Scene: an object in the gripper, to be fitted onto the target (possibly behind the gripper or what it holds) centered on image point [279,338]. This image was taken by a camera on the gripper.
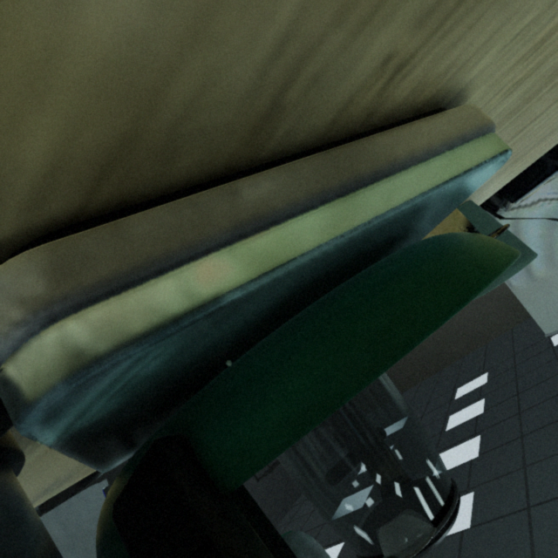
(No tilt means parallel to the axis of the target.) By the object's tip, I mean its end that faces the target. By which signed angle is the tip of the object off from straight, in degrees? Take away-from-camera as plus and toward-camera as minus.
+3°
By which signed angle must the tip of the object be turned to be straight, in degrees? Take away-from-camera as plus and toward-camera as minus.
-3°
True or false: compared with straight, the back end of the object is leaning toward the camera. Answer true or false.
true
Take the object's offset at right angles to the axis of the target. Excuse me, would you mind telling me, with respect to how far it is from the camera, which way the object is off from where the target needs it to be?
Too far from the camera
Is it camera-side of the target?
No.
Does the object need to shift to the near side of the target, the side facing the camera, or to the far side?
near
